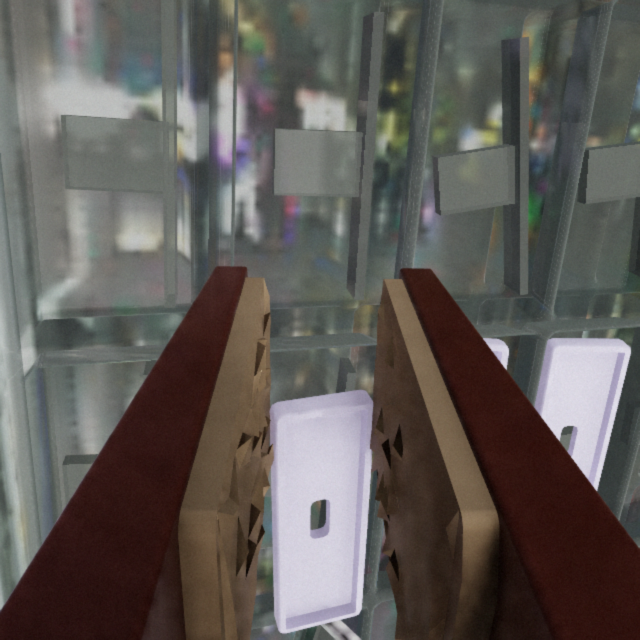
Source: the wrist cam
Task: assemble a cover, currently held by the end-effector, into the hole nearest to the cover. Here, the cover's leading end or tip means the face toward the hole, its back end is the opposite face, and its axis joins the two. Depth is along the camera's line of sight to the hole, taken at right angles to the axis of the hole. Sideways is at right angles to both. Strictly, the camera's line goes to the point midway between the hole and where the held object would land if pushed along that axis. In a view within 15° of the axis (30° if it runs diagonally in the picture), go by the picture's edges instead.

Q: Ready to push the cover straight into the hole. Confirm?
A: No. Swing the cover's back end 4° right and 5° to the near side, pivoting on its leading end. Twist it 4° clockwise, as seen from its back end. Then slide it straight in.

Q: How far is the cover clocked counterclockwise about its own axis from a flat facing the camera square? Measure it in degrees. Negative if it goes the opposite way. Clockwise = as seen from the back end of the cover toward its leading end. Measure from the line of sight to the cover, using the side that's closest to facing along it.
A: -17

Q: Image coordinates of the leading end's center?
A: (316, 510)

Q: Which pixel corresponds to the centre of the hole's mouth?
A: (307, 490)

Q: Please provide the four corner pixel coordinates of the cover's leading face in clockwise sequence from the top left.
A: (268, 400), (367, 386), (354, 597), (273, 616)

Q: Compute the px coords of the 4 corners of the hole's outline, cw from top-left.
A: (231, 355), (393, 344), (366, 595), (228, 624)

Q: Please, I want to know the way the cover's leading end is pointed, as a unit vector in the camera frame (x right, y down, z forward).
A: [-0.28, -0.43, 0.86]

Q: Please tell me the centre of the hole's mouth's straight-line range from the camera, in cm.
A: 8.7 cm

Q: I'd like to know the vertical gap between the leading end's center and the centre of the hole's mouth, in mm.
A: 4.3 mm

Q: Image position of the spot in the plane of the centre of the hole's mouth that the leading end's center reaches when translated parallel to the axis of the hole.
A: (306, 491)
